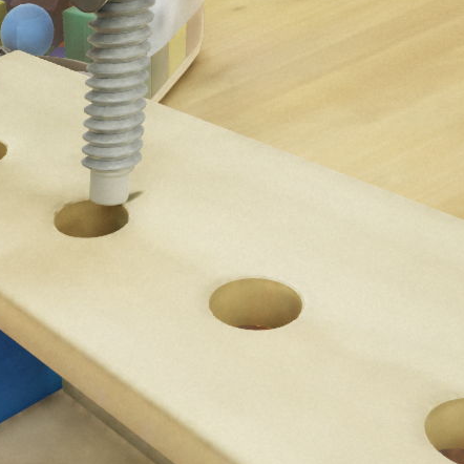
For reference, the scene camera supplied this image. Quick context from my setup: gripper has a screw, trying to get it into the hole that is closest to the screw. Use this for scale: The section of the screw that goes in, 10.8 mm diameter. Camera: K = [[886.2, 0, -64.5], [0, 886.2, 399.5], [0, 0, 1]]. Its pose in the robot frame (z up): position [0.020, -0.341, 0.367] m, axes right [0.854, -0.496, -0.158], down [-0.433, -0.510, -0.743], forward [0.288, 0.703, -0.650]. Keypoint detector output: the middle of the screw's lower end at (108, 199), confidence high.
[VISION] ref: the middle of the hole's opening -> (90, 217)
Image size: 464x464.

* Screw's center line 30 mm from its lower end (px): (120, 32)
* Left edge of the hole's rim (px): (53, 220)
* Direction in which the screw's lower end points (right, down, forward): [0.04, 0.82, 0.56]
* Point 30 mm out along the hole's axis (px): (83, 63)
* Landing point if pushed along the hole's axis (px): (108, 215)
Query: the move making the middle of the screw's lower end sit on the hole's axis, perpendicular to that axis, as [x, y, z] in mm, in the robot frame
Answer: [-2.8, 1.9, 0.0]
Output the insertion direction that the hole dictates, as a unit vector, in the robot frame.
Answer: [0.00, 0.00, -1.00]
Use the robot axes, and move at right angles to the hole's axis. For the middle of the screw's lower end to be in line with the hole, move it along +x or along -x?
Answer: -x
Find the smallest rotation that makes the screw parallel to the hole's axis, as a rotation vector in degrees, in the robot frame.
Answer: [3, -9, 0]
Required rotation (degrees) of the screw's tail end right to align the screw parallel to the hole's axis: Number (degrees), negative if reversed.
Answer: -5.7
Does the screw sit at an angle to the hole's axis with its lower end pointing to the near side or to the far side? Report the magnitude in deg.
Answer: Near side, 7.6°
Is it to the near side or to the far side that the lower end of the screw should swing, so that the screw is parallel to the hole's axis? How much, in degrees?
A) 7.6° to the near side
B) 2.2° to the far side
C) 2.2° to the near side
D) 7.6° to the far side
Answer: D
